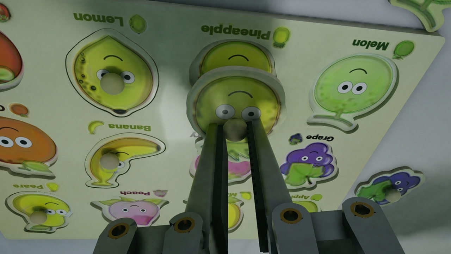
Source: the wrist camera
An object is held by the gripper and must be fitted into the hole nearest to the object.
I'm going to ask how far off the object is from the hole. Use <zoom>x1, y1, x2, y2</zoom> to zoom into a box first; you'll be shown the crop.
<zoom>120, 0, 330, 210</zoom>
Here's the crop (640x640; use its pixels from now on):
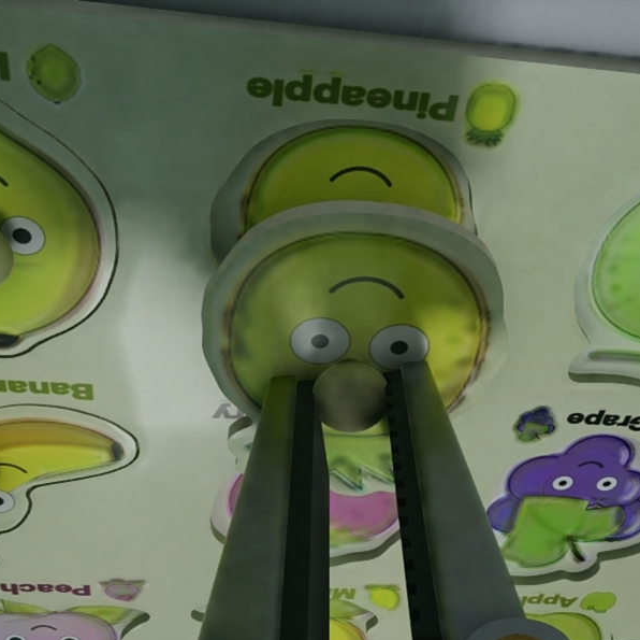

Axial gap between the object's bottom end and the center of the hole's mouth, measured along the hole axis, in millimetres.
30 mm

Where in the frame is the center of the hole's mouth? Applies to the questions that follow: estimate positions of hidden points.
(339, 273)

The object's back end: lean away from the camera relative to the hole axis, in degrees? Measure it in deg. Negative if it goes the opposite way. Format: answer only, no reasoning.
1

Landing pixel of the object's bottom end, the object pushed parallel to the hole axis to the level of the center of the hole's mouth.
(339, 263)

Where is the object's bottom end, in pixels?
(351, 361)

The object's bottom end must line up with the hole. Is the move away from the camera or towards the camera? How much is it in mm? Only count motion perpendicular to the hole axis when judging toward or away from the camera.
Away, 2 mm

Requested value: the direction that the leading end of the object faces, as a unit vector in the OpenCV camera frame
[-0.01, -0.68, 0.73]

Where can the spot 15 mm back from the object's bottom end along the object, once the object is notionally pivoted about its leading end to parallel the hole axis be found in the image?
(359, 422)

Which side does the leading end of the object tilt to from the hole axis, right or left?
Right

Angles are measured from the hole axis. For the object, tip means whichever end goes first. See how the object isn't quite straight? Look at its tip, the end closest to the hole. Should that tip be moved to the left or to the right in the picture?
Left
